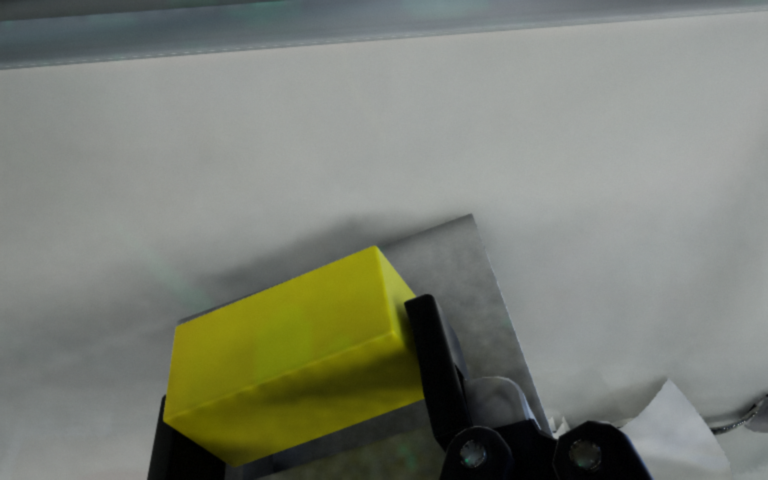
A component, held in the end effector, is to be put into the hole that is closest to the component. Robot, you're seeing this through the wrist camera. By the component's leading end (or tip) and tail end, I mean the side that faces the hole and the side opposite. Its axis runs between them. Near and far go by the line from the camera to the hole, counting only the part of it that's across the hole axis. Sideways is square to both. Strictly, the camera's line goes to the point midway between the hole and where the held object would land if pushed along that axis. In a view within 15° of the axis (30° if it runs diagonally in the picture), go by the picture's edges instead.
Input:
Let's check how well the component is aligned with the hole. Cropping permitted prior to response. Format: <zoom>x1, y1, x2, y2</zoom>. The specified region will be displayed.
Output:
<zoom>100, 10, 570, 480</zoom>
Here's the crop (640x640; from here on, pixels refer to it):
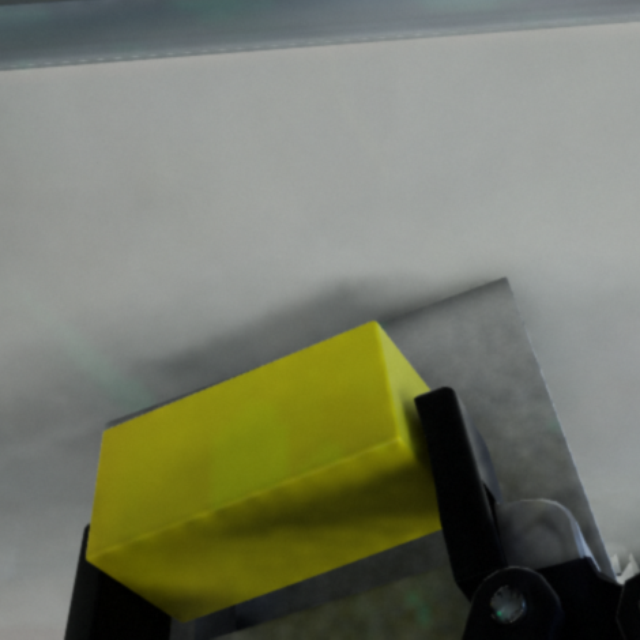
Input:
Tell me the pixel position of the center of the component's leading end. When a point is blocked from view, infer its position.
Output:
(315, 511)
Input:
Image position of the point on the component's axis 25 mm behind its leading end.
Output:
(253, 442)
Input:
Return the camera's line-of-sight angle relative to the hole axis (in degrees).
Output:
37 degrees
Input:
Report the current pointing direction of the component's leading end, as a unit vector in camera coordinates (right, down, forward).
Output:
[0.39, 0.65, 0.65]
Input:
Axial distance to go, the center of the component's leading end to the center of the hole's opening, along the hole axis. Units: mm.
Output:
8 mm
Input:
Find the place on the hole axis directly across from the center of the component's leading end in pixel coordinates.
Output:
(314, 512)
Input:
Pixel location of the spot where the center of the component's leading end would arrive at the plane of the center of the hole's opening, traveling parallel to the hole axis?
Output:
(331, 529)
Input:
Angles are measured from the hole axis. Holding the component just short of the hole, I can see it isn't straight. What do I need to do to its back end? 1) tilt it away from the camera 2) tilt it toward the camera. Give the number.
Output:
2
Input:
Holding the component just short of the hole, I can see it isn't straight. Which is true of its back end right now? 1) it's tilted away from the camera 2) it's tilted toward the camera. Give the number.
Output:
1
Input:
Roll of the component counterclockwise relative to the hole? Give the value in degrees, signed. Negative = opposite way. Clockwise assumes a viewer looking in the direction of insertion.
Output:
0
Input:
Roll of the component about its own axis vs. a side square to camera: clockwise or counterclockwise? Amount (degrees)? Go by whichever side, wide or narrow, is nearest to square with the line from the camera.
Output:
Clockwise, 30 degrees
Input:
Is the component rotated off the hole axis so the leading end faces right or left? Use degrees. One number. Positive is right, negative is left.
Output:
1
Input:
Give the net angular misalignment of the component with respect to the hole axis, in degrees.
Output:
3 degrees
